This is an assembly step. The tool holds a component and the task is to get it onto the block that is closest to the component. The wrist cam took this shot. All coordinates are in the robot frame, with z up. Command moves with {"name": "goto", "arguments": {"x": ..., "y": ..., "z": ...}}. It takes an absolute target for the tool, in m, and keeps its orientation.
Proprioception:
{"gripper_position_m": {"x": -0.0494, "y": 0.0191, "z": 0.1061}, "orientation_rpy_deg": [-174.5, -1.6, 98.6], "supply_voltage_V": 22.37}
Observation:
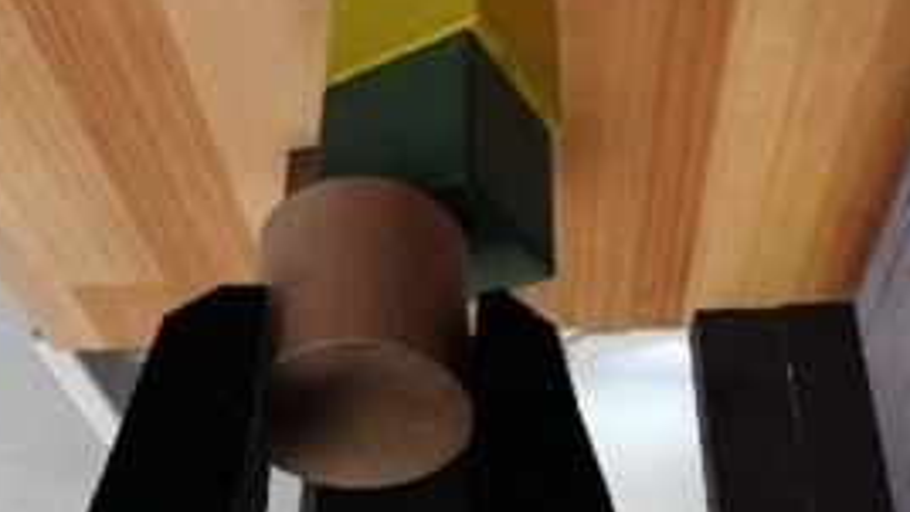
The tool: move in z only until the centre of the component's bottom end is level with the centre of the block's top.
{"name": "goto", "arguments": {"x": -0.0494, "y": 0.0191, "z": 0.1014}}
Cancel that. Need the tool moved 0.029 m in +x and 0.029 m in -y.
{"name": "goto", "arguments": {"x": -0.0204, "y": -0.0099, "z": 0.1061}}
